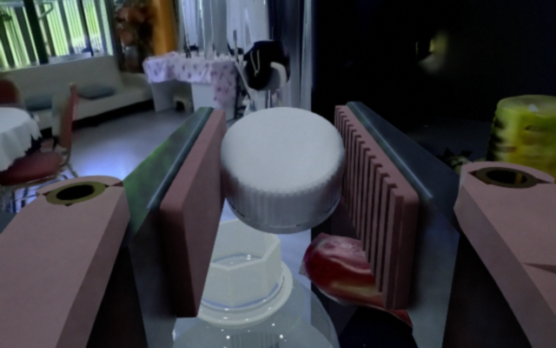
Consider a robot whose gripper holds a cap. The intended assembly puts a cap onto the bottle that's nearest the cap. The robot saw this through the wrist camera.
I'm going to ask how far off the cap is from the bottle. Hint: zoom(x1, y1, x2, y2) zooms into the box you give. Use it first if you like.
zoom(130, 78, 400, 348)
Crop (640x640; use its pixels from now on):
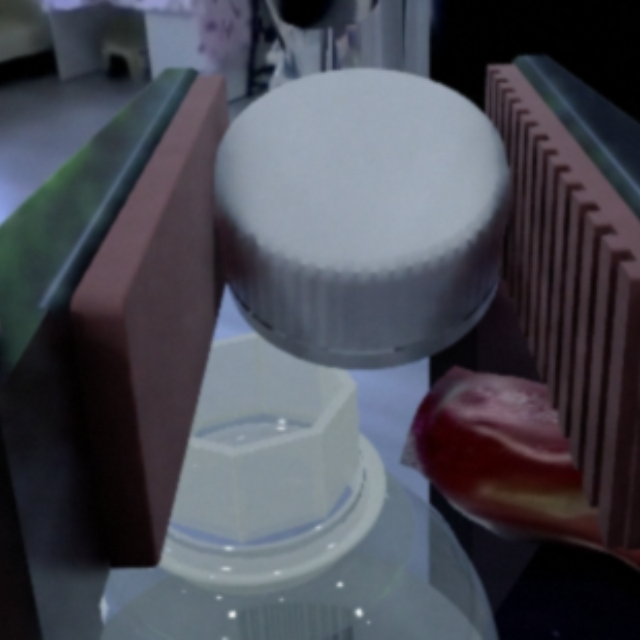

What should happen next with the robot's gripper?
Swing the cap's back end 23° away from the viewer, pivoting on its lower end. Shift the cap 13.8 mm to the left and 1.8 mm toward the viewer. Then push it straight on.

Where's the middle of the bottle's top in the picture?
(246, 387)

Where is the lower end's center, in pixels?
(362, 255)

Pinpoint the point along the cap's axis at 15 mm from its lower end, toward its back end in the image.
(360, 156)

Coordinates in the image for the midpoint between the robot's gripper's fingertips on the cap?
(358, 154)

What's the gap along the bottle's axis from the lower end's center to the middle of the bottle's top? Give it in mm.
14.9 mm

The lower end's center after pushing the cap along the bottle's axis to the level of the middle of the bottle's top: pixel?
(365, 370)

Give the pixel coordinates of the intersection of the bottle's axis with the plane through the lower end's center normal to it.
(236, 270)
